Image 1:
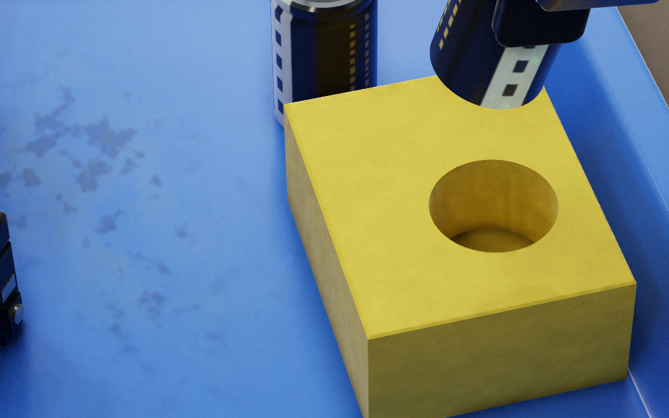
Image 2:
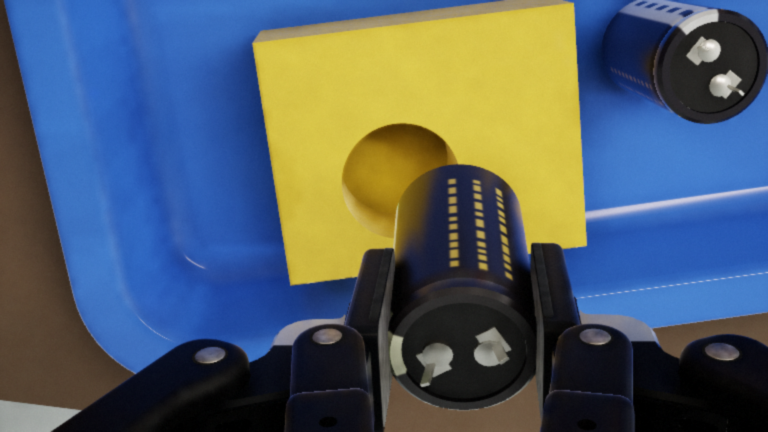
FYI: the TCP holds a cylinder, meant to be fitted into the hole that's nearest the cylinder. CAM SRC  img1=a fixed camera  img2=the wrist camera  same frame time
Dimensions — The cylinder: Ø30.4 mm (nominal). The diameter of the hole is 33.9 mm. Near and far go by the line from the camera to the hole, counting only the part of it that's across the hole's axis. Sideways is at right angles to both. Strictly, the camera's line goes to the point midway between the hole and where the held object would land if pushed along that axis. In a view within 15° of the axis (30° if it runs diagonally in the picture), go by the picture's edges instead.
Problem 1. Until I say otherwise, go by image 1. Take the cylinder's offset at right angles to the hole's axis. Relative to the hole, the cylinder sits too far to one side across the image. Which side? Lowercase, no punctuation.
left
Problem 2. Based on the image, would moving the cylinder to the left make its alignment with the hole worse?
Yes
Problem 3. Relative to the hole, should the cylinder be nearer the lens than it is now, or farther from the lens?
Nearer
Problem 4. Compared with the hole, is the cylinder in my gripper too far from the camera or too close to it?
It's too far from the camera.
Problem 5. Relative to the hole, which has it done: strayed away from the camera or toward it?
away
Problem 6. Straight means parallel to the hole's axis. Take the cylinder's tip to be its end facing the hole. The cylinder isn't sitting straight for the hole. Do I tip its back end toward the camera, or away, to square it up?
Away
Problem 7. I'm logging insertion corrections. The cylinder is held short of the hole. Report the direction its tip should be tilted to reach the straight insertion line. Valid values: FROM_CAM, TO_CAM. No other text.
TO_CAM
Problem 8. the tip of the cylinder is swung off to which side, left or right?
left
